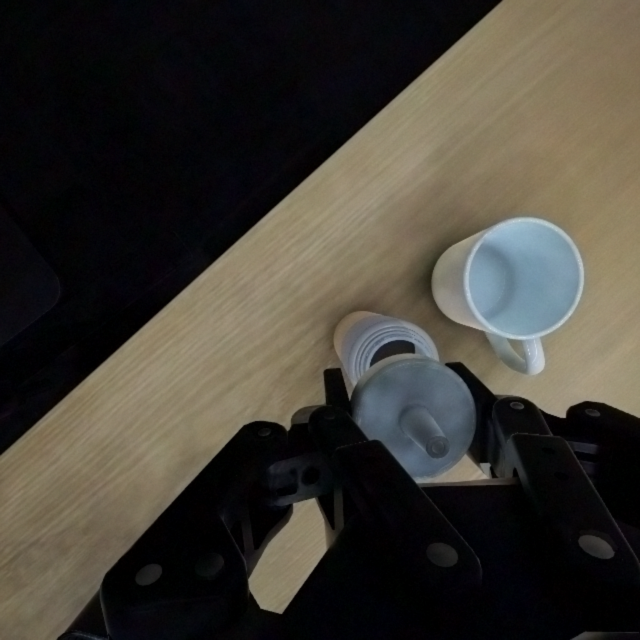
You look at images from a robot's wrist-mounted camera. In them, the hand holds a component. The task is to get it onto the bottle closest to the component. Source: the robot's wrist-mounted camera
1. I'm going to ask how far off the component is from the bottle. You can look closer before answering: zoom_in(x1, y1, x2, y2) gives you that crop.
zoom_in(230, 260, 470, 500)
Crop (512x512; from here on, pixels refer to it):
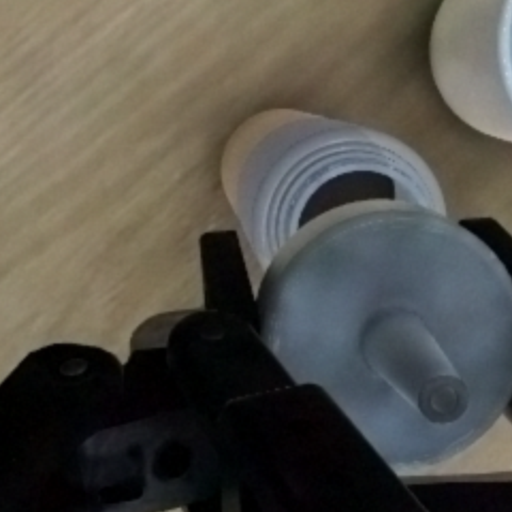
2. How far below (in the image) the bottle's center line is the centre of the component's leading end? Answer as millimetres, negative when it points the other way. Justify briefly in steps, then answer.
Leading end at (378, 323), bottle at (362, 234)
Gap along the axis ≈ 65.7 mm
Pushed straight on, it lands at (312, 245)
Its miss has a component of 10.7 px toward the bottom of the picture
Scale that way ≈ 4.29 px/mm
Offset = 10.7 / 4.29 = 2.5 mm
Answer: 2.5
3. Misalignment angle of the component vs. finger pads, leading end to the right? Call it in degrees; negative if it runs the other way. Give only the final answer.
0
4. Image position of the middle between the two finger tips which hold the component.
(345, 267)
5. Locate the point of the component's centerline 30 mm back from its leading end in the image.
(435, 388)
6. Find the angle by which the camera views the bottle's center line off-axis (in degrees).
16°
